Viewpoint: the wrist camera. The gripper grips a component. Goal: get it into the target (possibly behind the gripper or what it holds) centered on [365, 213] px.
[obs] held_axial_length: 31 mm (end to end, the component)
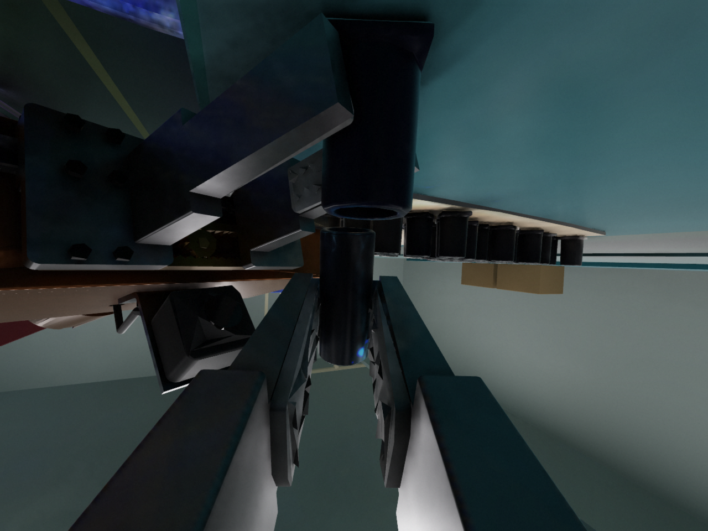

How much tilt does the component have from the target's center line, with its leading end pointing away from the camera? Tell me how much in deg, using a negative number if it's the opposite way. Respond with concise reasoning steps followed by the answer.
If it were straight, the component would be seen about 84° from end-on
It's seen about 96° from end-on
Its back end leans 96 - 84 = 12° farther from the camera, so its leading end points closer to the camera
Answer: -12
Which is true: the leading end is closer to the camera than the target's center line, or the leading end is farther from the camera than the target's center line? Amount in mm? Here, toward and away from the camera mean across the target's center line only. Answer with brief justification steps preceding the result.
Leading end at [348, 229], target at [365, 213]
Gap along the axis ≈ 3.3 mm
Pushed straight in, it lands at [348, 215]
Its miss has a component of 2.3 px farther from the camera
Scale that way ≈ 0.77 px/mm
Offset = 2.3 / 0.77 = 3.0 mm
Answer: 3.0 mm farther
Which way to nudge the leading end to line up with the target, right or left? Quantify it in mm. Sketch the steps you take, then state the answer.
Leading end at [348, 229], target at [365, 213]
Gap along the axis ≈ 3.3 mm
Pushed straight in, it lands at [348, 215]
Its miss has a component of 17.0 px left
Scale that way ≈ 4.52 px/mm
Offset = 17.0 / 4.52 = 3.8 mm
Answer: 3.8 mm right
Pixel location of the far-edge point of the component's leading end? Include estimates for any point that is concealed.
[348, 227]
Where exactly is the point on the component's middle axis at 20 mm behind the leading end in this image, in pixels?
[344, 311]
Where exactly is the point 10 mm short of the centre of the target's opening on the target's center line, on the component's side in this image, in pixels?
[363, 259]
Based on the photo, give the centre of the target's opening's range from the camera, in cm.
6.0 cm
